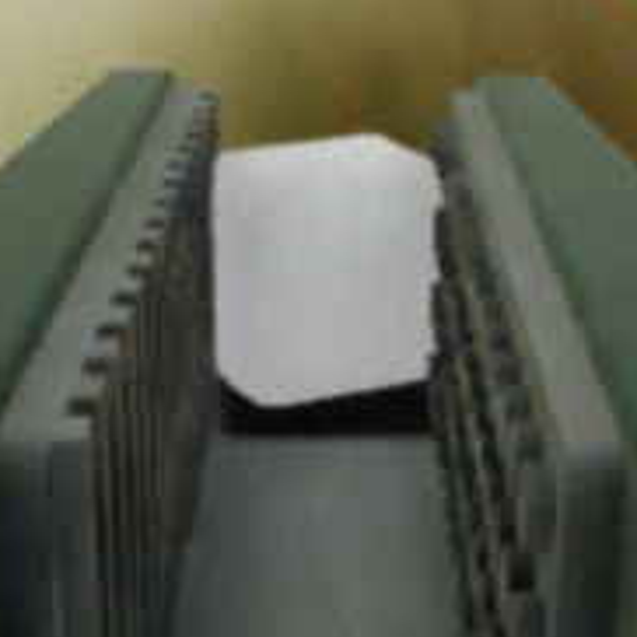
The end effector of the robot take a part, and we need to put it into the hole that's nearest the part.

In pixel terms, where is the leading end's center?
(323, 374)
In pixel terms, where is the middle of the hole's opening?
(333, 396)
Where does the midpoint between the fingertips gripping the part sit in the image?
(323, 249)
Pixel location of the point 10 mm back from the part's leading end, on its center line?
(319, 241)
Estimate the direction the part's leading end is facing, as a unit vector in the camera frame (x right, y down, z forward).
[0.04, 0.91, 0.42]
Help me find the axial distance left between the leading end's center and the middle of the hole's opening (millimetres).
3 mm
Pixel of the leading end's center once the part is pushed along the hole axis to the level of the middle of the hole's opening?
(324, 413)
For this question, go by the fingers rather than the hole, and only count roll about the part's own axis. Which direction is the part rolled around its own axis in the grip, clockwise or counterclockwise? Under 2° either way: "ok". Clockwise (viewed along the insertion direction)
counterclockwise
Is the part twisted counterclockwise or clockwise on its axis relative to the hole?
counterclockwise
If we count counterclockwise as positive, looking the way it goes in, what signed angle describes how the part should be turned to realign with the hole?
-24°
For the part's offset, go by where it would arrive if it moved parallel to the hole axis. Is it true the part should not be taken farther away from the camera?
No
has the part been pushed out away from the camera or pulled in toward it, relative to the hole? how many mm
pulled in toward the camera, 3 mm
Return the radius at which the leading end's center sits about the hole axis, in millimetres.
3 mm
